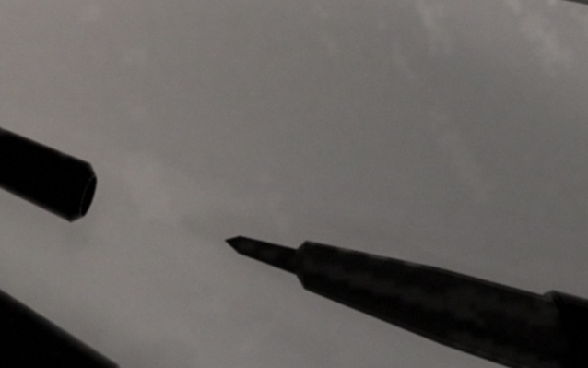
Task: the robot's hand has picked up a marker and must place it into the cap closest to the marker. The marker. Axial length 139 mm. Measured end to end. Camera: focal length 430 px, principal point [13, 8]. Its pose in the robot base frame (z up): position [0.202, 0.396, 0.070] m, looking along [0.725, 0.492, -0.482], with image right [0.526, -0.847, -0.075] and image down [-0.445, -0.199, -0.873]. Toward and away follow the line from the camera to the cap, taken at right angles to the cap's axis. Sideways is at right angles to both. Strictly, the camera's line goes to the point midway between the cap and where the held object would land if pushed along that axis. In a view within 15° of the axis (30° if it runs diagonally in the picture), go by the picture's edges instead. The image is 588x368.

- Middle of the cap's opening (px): [88, 195]
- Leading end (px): [224, 240]
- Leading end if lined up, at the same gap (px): [221, 254]
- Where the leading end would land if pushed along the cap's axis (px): [93, 184]
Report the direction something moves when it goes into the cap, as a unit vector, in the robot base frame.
[0.00, 1.00, 0.00]
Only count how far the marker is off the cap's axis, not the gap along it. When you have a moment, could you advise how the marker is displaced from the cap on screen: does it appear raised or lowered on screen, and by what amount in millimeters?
Raised, 2.0 mm
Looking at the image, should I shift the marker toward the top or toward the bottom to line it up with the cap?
Shift it toward the bottom of the image.
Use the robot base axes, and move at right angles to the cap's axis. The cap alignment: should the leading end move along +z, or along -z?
-z
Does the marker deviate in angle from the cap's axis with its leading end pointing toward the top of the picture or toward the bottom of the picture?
Down
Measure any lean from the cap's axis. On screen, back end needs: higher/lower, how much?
Lower, 6.7°
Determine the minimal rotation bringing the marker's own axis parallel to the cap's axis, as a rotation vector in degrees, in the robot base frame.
[14, 0, 2]
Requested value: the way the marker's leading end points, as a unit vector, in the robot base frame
[0.03, 0.97, -0.24]
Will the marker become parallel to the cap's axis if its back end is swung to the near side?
No
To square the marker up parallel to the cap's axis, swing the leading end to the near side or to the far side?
Near side
